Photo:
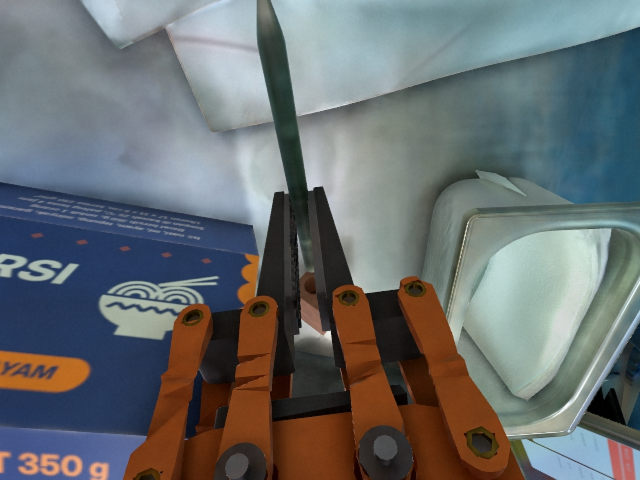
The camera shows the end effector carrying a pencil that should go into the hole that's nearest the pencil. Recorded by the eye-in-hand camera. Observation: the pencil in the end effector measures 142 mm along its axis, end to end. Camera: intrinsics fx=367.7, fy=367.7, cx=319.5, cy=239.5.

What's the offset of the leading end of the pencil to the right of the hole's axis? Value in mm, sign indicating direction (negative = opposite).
+0.2

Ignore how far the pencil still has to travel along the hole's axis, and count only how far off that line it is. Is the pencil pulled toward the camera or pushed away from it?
pulled

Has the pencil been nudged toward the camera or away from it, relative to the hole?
Toward it

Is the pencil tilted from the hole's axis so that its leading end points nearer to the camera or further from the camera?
further

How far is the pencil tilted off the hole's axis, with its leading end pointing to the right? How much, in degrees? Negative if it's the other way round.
+1.4

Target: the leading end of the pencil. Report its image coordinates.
(312, 267)

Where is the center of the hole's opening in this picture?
(314, 285)

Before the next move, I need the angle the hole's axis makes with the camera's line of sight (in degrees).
33.3 degrees

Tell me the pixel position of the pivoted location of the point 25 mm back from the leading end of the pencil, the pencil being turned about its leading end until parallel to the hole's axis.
(308, 238)

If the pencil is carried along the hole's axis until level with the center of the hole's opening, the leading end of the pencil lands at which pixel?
(315, 294)

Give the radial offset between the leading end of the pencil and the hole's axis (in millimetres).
7.1 mm
